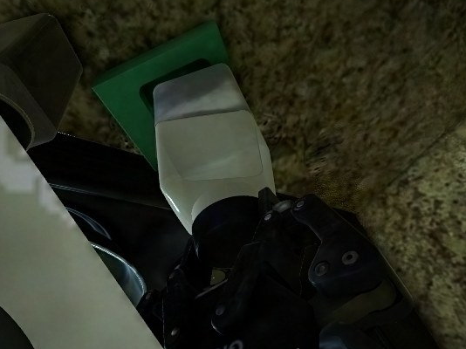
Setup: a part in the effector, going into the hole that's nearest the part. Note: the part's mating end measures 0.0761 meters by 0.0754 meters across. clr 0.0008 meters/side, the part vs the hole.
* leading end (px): x=199, y=106
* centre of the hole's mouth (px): x=187, y=106
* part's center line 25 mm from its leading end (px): x=203, y=120
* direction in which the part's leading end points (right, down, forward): [-0.20, -0.73, 0.65]
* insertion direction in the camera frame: [-0.16, -0.70, 0.69]
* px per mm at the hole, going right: 1.0
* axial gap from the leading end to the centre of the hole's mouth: 13.7 mm
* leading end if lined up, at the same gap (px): x=188, y=112
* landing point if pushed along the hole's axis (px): x=198, y=100
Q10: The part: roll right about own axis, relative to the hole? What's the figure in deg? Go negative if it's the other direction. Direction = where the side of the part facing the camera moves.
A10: 7
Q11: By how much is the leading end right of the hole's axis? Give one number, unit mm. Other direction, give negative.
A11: 12.2
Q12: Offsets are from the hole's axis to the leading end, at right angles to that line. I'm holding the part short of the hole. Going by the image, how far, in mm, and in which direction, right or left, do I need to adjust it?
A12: 12.2 mm, left
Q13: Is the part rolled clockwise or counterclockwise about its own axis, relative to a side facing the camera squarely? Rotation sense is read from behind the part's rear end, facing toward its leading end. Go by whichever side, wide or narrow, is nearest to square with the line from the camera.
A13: counterclockwise
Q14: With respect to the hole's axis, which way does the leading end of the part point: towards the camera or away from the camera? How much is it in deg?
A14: 3° towards
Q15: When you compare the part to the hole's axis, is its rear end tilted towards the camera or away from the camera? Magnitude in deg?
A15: 3° away
